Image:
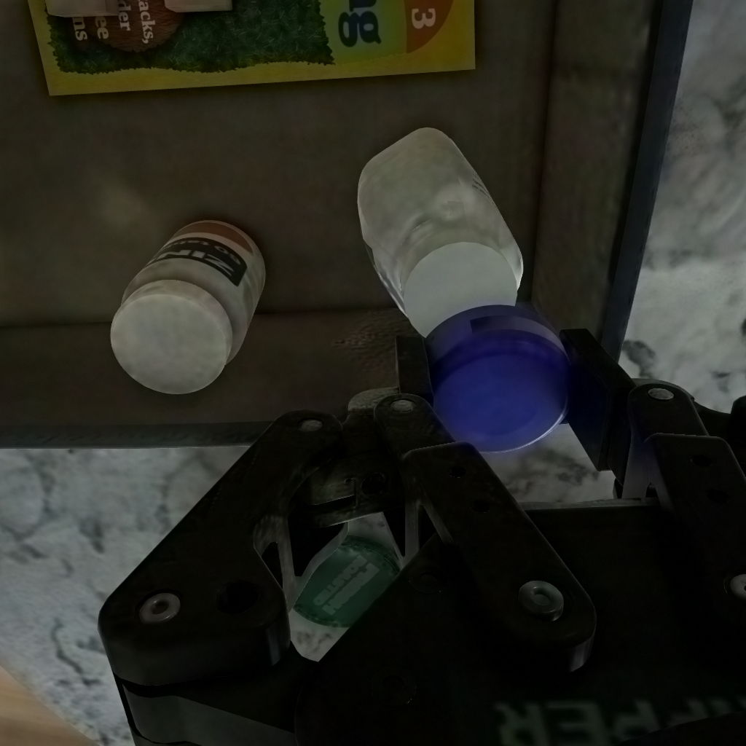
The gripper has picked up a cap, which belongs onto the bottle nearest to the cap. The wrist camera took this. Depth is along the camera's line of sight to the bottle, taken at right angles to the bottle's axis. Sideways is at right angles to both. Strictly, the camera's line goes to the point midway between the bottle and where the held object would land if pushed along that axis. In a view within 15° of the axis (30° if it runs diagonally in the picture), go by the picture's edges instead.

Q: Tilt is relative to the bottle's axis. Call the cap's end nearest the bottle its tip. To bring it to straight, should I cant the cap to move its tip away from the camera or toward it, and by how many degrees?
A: Tip away from the camera, 10°
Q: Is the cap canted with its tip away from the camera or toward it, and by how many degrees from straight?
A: Tip toward the camera, 10°
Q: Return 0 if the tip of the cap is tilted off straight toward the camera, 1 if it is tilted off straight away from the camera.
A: 0
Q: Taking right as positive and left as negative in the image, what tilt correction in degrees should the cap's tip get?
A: -5°
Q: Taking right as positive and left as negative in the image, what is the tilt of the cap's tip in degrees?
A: 5°
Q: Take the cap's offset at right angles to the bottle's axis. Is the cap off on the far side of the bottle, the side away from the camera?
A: Yes
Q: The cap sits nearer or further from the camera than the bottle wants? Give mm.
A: Further, 6.3 mm.
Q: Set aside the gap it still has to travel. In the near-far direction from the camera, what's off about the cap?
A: It's too far from the camera.
